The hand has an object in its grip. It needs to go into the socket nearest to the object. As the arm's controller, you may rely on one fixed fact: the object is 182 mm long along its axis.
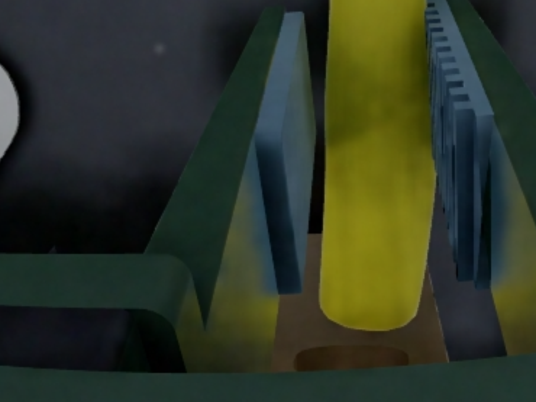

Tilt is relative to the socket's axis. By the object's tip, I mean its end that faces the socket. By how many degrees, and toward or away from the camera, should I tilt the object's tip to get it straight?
14 degrees, toward the camera.

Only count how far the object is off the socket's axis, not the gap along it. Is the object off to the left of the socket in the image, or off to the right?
It's off to the right.

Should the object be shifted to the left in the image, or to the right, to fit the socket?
It should be shifted to the left.
